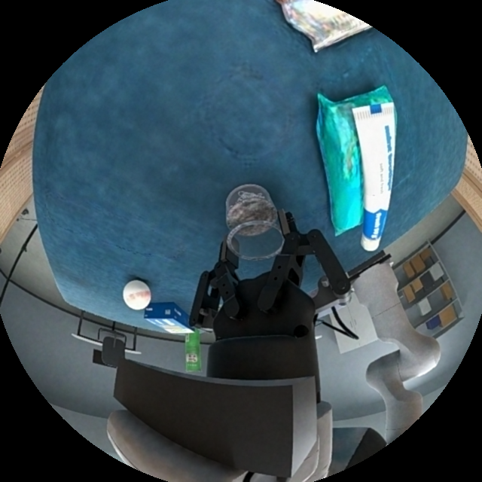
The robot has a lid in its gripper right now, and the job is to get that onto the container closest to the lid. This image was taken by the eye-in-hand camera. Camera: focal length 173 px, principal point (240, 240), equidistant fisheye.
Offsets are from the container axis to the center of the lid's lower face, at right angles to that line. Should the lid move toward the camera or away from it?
toward

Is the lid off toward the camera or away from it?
away

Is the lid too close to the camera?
No.

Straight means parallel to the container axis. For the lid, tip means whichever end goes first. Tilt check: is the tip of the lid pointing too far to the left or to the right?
right

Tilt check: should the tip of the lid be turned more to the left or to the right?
left
